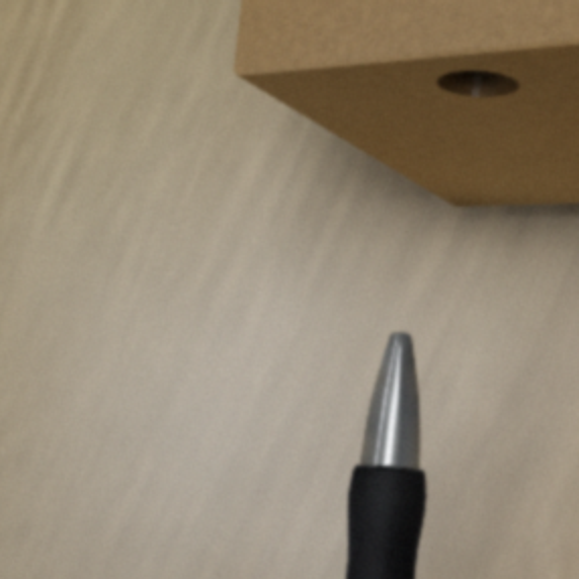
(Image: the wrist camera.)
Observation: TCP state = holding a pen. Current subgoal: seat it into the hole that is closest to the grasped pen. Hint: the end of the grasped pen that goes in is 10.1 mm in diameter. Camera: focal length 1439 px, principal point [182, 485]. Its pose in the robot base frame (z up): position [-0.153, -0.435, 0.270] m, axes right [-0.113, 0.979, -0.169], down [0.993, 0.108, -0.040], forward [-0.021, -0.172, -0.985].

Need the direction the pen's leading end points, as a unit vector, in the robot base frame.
[-1.00, -0.02, 0.08]
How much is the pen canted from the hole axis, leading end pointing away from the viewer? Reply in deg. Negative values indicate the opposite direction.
-4
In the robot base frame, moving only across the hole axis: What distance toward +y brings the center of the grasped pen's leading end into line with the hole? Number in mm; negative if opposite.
6.3
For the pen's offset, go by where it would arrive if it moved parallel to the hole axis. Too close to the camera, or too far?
Too close.
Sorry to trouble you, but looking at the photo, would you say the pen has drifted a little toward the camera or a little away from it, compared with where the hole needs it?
toward
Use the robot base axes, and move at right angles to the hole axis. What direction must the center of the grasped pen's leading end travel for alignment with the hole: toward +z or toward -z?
-z
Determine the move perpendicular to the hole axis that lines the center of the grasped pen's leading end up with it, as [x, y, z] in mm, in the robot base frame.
[0.0, 6.3, -9.1]
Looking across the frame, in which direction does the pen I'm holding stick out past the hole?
To the left.
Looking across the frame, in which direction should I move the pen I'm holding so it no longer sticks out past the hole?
To the right.
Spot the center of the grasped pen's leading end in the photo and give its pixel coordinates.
[400, 333]
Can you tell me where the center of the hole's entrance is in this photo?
[477, 84]
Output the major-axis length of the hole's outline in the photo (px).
82
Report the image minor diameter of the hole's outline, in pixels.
26
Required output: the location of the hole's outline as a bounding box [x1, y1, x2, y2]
[436, 70, 519, 96]
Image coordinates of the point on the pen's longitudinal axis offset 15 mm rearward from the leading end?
[391, 448]
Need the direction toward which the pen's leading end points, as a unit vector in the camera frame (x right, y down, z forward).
[0.08, -1.00, -0.05]
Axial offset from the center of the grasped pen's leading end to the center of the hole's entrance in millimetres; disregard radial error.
36.0 mm
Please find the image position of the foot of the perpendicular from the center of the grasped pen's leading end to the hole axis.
[449, 346]
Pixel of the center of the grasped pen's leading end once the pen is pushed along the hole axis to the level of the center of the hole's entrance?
[431, 59]
